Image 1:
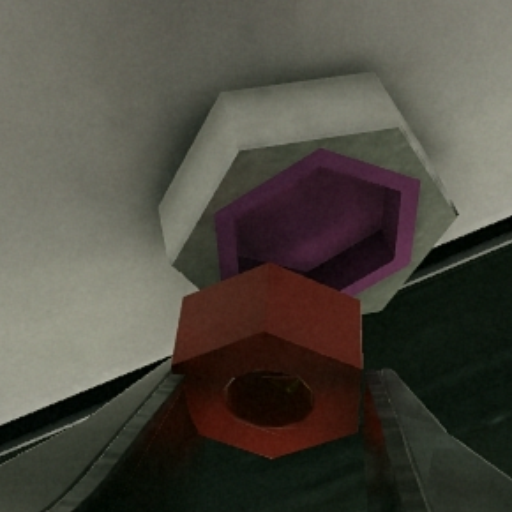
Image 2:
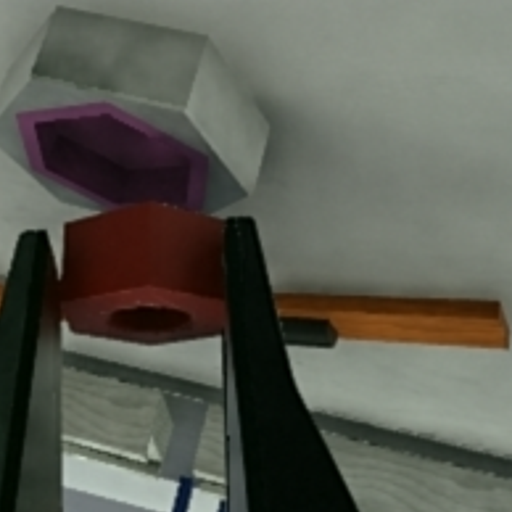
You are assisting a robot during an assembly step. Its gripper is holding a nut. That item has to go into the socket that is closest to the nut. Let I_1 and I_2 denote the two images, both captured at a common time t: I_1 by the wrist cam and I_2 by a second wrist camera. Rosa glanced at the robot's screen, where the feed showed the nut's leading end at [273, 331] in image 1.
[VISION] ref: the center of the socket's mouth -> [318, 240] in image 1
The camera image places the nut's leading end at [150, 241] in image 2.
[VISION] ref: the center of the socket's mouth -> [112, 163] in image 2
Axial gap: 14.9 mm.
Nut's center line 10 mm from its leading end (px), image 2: [150, 297]
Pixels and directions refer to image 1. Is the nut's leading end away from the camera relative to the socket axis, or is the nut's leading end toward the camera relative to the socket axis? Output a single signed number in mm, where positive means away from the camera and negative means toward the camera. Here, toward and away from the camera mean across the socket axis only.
2
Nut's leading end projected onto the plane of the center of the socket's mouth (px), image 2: [173, 166]
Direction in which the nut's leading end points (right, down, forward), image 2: [0.03, -0.93, 0.38]
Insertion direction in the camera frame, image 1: [-0.24, -0.72, 0.65]
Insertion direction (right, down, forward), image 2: [0.29, -0.88, 0.37]
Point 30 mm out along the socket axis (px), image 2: [62, 313]
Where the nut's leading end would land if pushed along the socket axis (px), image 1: [255, 267]
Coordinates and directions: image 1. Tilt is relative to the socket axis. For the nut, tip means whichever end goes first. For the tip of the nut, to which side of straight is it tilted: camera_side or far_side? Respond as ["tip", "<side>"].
["tip", "far_side"]
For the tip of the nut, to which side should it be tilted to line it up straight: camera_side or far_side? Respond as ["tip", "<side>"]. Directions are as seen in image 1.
["tip", "camera_side"]
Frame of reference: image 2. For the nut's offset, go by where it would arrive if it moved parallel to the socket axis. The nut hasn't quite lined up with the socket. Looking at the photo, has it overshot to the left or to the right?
It has overshot to the right.
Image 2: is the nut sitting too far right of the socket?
yes
